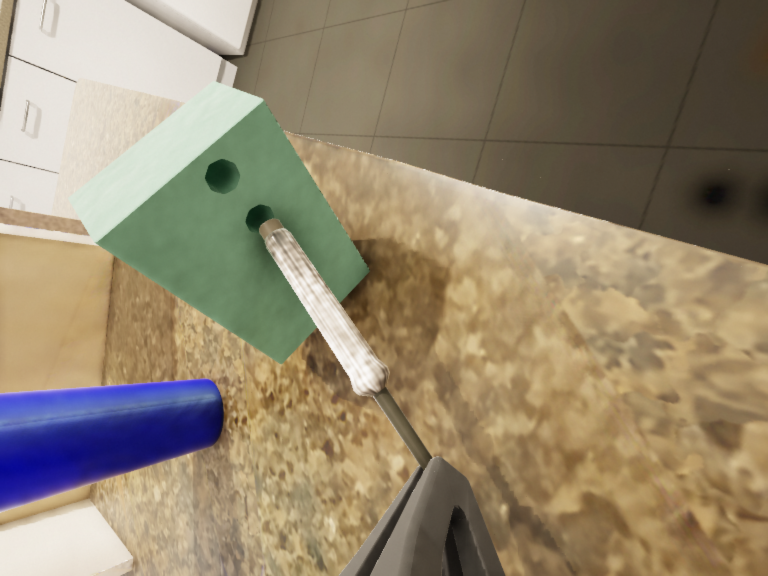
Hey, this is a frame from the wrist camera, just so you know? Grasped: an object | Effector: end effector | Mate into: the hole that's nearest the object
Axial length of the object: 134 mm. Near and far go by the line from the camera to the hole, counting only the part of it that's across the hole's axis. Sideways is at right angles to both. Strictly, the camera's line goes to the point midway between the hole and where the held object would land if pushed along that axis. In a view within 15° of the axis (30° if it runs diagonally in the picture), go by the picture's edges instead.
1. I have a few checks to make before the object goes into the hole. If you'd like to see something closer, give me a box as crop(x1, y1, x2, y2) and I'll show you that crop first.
crop(190, 200, 320, 330)
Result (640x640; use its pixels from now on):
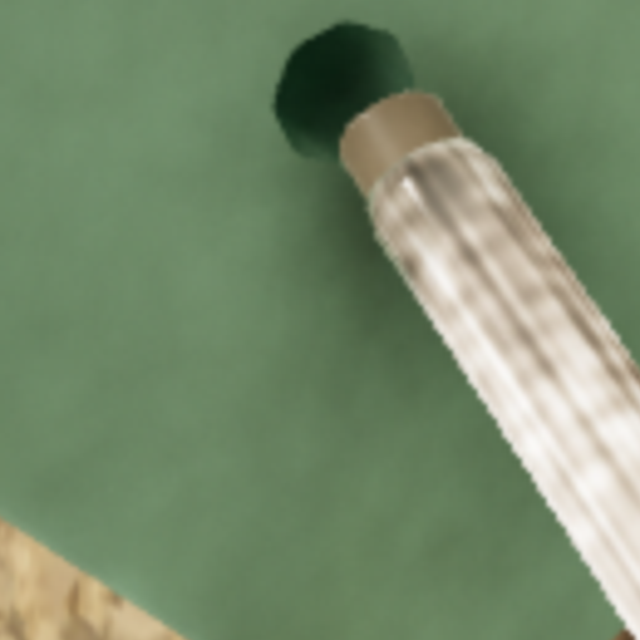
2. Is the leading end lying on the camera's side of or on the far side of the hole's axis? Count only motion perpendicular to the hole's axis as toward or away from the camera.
far side
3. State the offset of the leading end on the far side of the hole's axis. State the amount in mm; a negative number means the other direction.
+2
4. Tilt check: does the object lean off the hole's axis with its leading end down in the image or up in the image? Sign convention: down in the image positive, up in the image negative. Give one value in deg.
-18
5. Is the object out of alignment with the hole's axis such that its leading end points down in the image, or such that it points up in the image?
up
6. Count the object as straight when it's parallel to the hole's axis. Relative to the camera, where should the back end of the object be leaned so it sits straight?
Toward the camera
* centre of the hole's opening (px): x=345, y=94
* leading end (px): x=383, y=119
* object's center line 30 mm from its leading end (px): x=594, y=435
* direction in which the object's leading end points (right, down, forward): [-0.57, -0.80, 0.20]
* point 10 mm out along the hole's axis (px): x=413, y=144
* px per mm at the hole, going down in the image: 13.2
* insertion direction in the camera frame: [-0.68, -0.47, 0.57]
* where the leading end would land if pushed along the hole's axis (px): x=364, y=105
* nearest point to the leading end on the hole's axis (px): x=364, y=109
